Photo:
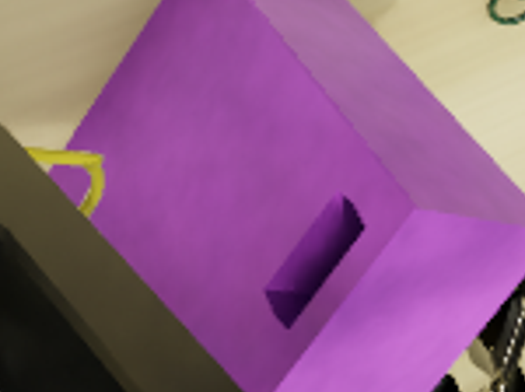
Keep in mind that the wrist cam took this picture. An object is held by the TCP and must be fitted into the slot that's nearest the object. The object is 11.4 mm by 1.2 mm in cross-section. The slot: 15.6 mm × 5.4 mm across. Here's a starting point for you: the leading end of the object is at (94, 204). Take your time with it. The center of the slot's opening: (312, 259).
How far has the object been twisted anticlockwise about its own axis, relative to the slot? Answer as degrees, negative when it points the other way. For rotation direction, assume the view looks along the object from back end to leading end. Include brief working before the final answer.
Across its leading end, its midline runs from (74, 236) to (114, 172)
Matched to the slot, that would run from (73, 234) to (116, 173)
So it's rolled about 3° anticlockwise
So: 3

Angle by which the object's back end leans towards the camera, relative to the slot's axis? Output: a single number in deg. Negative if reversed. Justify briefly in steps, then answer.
If it were straight, the object would be seen about 52° from end-on
It's seen about 47° from end-on
Its back end leans 52 - 47 = 5° nearer to the camera, so its leading end points further from the camera
So: 5

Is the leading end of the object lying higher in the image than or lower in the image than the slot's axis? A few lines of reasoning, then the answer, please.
Leading end at (94, 204), slot at (312, 259)
Gap along the axis ≈ 28.1 mm
Pushed straight in, it lands at (297, 230)
Its miss has a component of 26.8 px toward the top of the picture
Scale that way ≈ 9.91 px/mm
Offset = 26.8 / 9.91 = 2.7 mm
So: higher

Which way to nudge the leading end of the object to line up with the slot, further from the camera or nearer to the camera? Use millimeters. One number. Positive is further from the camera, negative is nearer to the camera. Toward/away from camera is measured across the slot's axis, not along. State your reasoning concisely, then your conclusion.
Leading end at (94, 204), slot at (312, 259)
Gap along the axis ≈ 28.1 mm
Pushed straight in, it lands at (297, 230)
Its miss has a component of 16.9 px further from the camera
Scale that way ≈ 7.02 px/mm
Offset = 16.9 / 7.02 = 2.4 mm
So: -2.4
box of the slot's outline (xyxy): [261, 186, 368, 333]
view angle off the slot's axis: 41 deg
